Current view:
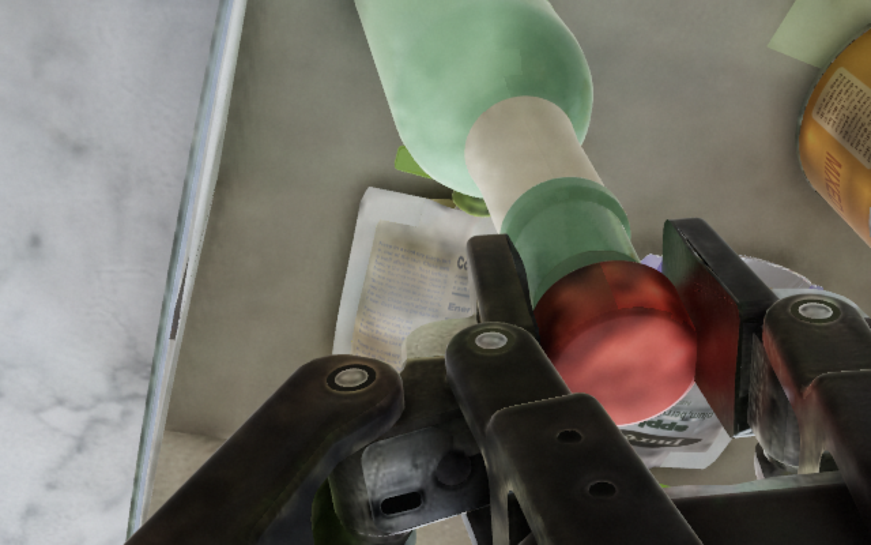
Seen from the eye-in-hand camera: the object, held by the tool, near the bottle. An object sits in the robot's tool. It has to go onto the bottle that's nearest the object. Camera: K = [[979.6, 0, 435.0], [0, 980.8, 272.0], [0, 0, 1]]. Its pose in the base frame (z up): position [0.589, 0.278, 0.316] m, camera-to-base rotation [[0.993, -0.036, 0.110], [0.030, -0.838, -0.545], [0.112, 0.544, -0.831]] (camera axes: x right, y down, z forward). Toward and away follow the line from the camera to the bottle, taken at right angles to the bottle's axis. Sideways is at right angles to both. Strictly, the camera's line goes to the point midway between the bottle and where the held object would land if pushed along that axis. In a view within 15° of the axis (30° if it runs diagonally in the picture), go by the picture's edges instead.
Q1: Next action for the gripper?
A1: Shift the object 2 mm to the near side. Then push it straight on.
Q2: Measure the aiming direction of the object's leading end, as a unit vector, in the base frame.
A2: [0.01, 0.04, -1.00]
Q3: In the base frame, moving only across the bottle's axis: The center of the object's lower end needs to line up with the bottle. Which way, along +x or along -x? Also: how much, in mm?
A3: -x, 1 mm
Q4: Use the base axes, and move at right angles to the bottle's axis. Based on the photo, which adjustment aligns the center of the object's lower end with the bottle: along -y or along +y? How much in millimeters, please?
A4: +y, 1 mm
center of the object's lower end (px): [605, 321]
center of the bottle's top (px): [592, 301]
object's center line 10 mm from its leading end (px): [619, 359]
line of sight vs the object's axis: 41 deg
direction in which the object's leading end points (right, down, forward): [-0.10, -0.57, 0.81]
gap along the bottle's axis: 4 mm
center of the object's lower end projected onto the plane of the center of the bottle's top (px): [599, 307]
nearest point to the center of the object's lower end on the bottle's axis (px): [598, 315]
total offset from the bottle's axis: 2 mm
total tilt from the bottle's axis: 2 deg
